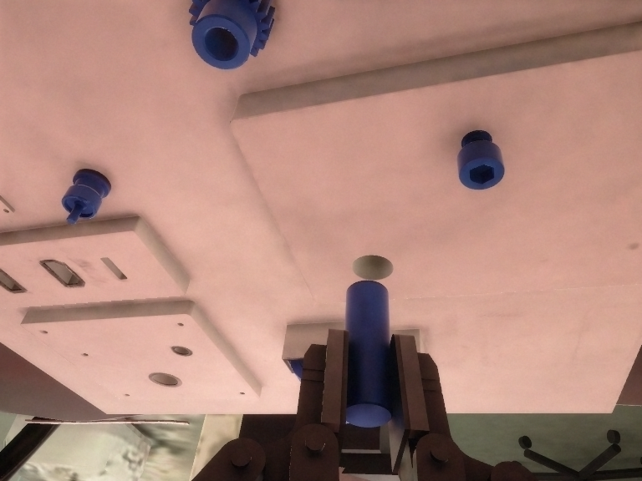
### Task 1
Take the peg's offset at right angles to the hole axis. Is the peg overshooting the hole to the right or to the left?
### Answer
left
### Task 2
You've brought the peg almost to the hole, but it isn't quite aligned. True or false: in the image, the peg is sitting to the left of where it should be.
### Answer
True
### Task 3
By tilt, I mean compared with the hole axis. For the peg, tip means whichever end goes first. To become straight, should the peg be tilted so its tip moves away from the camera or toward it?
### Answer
It should be tilted so its tip moves toward the camera.
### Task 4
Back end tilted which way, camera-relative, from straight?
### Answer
Toward the camera.
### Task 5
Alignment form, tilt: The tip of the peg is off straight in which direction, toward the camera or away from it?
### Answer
The tip is off straight by 6° away from the camera.
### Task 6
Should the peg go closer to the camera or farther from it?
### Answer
Farther
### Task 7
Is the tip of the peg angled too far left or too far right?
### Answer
Too far left
